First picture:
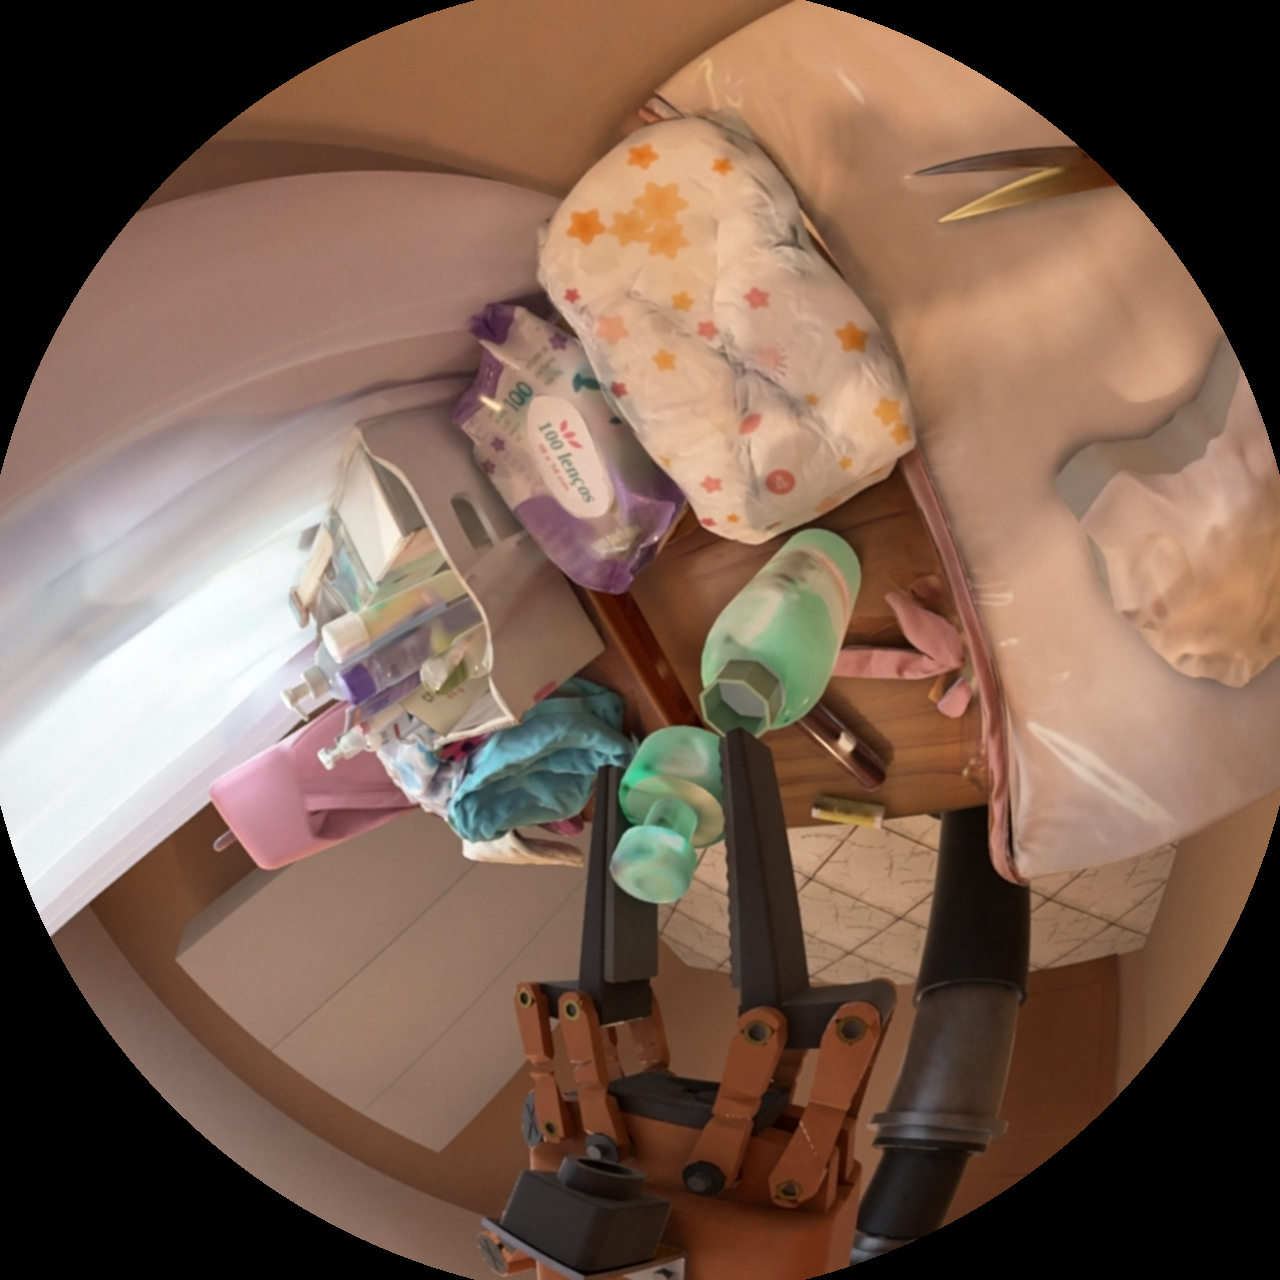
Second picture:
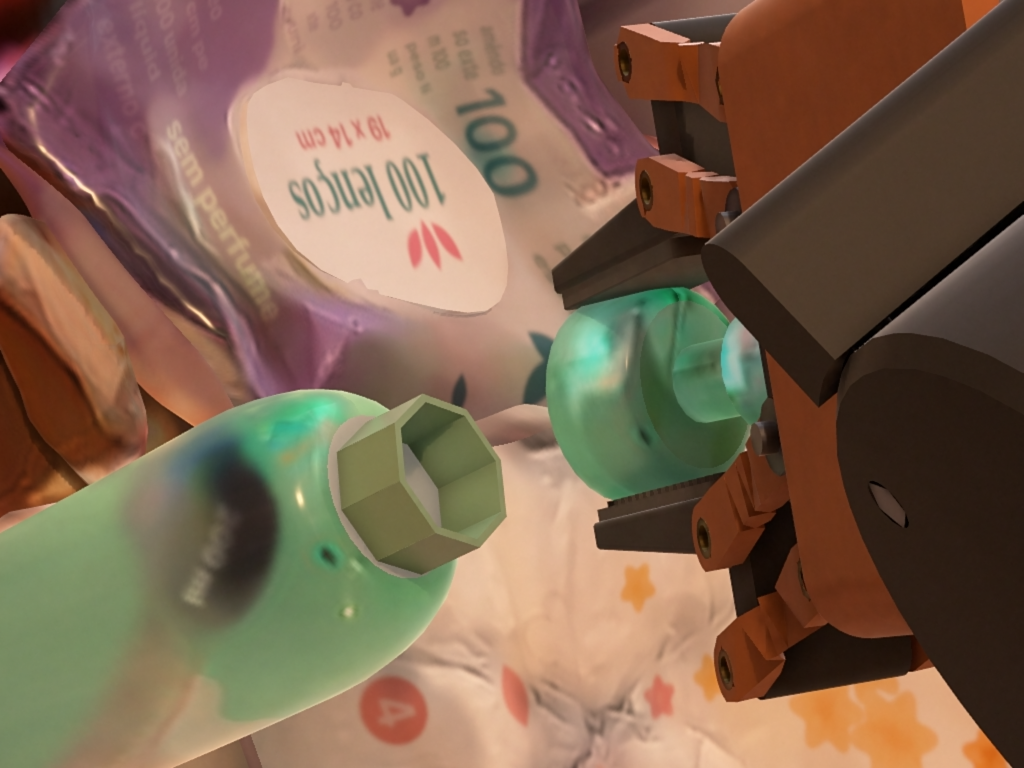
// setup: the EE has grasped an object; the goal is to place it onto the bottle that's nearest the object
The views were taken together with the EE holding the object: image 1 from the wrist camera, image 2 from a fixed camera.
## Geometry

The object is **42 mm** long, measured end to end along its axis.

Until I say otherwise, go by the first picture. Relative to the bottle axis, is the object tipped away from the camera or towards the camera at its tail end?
towards
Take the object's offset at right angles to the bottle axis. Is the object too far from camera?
No
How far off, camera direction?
2.1 mm too close to the camera.
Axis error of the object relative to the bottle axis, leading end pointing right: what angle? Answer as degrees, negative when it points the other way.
-10
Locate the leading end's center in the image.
x=691, y=770
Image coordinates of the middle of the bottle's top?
x=734, y=711
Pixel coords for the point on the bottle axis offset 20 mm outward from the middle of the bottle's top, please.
x=711, y=745
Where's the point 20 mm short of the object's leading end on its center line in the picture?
x=672, y=819
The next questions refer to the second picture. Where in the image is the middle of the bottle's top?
x=451, y=469
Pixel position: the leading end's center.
x=612, y=402
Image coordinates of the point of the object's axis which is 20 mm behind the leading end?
x=705, y=382
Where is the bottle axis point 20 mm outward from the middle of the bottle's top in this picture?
x=536, y=428
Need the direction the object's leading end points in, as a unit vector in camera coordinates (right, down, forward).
[-0.73, 0.16, 0.67]
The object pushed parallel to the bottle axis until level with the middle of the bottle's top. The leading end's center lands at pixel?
x=460, y=476
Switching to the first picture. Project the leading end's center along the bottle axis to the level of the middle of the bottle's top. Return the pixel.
x=735, y=706
